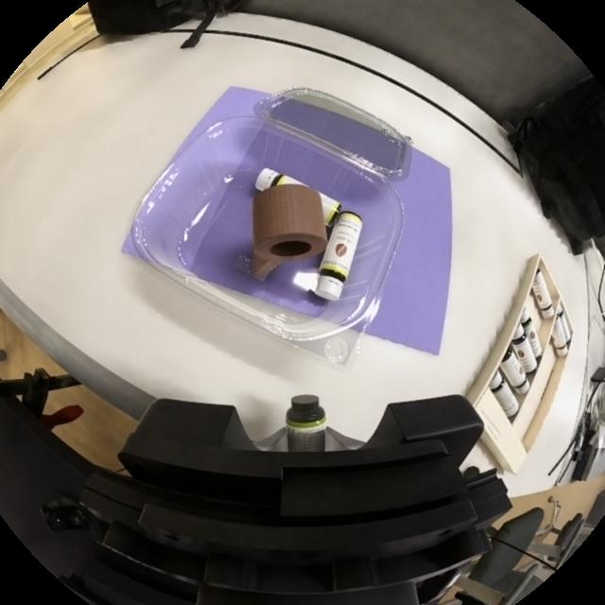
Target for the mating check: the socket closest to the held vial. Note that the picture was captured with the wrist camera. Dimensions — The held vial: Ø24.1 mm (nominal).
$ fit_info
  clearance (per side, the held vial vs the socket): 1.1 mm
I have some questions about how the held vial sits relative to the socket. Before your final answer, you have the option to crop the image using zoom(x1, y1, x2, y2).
zoom(120, 230, 450, 560)
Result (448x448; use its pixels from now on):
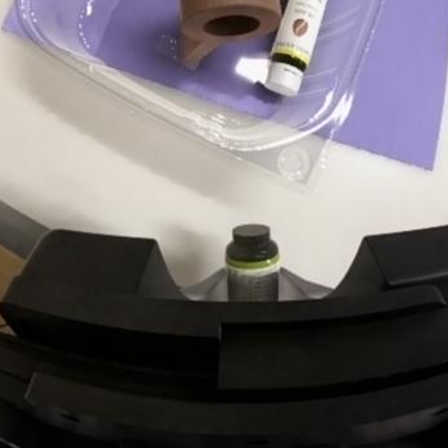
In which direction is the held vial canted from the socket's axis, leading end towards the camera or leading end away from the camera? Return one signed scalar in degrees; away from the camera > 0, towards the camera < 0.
-6
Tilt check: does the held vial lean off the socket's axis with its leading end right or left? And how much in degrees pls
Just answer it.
3 degrees right
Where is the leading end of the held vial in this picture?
(251, 229)
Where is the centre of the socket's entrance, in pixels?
(231, 26)
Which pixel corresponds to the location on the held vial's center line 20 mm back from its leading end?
(252, 270)
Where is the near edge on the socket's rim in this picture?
(230, 15)
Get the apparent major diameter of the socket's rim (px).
58
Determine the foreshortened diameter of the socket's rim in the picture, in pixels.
20
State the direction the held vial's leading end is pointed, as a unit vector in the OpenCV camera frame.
[-0.03, -1.00, 0.05]
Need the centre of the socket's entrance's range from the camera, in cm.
15.8 cm
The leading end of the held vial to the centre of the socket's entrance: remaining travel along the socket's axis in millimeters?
90.2 mm
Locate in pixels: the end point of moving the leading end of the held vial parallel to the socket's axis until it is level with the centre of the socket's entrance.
(232, 26)
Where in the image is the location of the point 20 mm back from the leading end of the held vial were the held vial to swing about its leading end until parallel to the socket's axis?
(255, 272)
